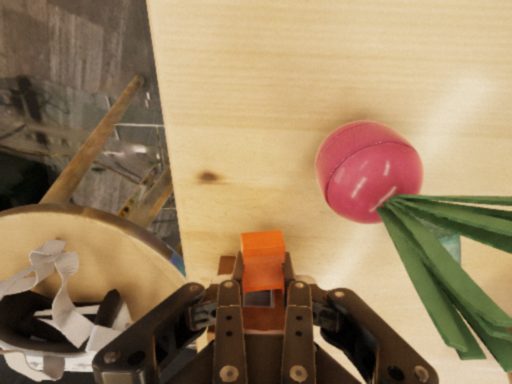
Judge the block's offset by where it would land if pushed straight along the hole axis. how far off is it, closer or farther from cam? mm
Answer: farther, 5 mm
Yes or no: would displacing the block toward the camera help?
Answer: Yes
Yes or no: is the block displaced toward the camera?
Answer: No
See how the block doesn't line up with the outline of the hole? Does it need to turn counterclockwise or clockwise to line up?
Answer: clockwise
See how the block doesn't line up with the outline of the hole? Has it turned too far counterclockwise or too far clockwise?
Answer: counterclockwise
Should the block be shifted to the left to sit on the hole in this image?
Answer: Yes
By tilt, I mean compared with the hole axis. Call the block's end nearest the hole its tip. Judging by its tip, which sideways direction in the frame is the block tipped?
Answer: Right
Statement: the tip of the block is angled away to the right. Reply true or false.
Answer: true
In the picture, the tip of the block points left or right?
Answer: right
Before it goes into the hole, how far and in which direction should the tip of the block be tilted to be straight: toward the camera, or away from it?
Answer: 4.9° away from the camera
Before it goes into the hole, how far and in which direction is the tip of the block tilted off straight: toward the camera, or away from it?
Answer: 4.9° toward the camera
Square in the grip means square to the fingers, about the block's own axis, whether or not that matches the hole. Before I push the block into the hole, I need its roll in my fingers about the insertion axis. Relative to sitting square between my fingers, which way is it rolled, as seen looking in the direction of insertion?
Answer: Counterclockwise
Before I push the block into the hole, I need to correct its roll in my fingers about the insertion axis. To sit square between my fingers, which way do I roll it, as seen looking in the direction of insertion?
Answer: Clockwise
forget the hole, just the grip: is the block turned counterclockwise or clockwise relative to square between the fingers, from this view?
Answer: counterclockwise
